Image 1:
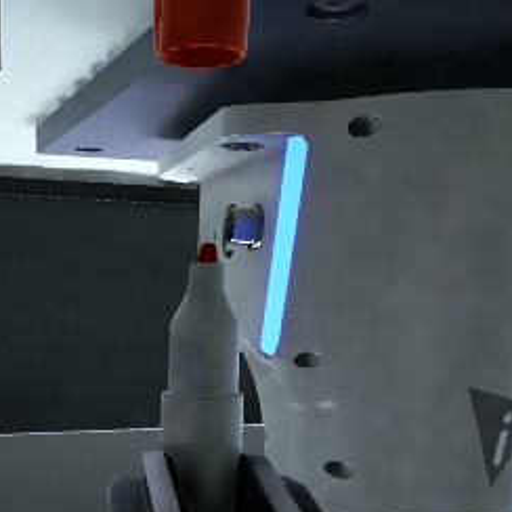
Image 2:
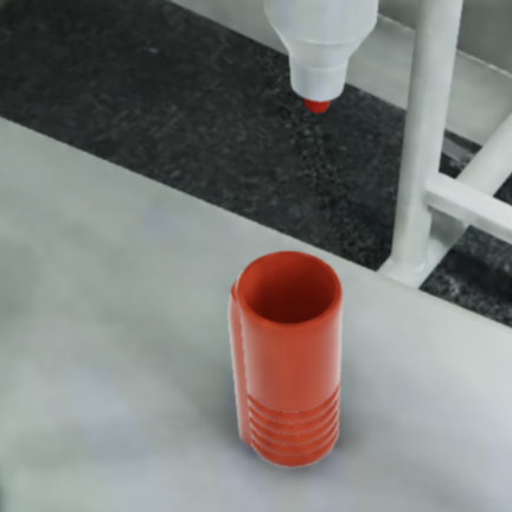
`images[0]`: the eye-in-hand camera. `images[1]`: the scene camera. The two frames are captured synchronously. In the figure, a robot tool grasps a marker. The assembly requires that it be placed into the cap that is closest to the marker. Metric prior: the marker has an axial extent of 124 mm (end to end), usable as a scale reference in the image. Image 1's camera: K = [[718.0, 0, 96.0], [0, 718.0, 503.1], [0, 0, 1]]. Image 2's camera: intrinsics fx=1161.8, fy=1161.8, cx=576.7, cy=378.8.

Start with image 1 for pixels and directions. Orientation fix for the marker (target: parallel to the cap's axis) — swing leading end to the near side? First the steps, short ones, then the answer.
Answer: If it were straight, the marker would be seen about 88° from end-on
It's seen about 84° from end-on
Its tail end leans 88 - 84 = 4° to the near side, so its leading end points to the far side
Final answer: Yes
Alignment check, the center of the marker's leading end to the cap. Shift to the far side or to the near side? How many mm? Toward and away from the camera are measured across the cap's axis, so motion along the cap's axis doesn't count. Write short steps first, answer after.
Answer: Image 1: leading end at (208, 242), cap at (201, 56)
Image 2: leading end at (316, 109), cap at (289, 288)
Let g be the gap along the axis, d the offset away from image 1's camera, and s the offset to the right in image 1
s ≈ 3.3 mm
In image 1 it looks 31.9 mm out along the axis: 0.97 g + 0.23 d = 31.9
In image 2 it looks 25.3 mm out along the axis: 0.64 g - 0.77 d - 0.08 s = 25.3
Solving: g = 34.0 mm, d = -4.9 mm
Final answer: 4.9 mm to the far side
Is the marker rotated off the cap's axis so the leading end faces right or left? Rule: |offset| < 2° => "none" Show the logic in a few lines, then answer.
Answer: Leading end at (208, 242)
50 mm back along its center line: (198, 484)
If it were straight, that would be at (194, 480)
The difference has a component of 4.0 px right
At about 4.57 px/mm, that's 4.0 / 4.57 = 0.9 mm
Its tail end leans asin(0.9 / 50) = 1° that way, so its leading end points left
Final answer: none
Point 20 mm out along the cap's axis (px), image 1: (195, 169)
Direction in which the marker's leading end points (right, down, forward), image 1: [0.01, -0.97, -0.24]
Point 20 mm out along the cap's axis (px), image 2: (288, 202)
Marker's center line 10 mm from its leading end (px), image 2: (319, 50)
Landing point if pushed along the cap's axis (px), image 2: (313, 267)
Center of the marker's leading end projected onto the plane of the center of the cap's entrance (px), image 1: (219, 48)
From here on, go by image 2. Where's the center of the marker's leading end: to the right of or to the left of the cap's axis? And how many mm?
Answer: 3.7 mm right
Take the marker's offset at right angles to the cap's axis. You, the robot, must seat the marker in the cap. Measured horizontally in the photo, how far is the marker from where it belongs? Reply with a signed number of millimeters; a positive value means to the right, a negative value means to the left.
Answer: +3.7 mm
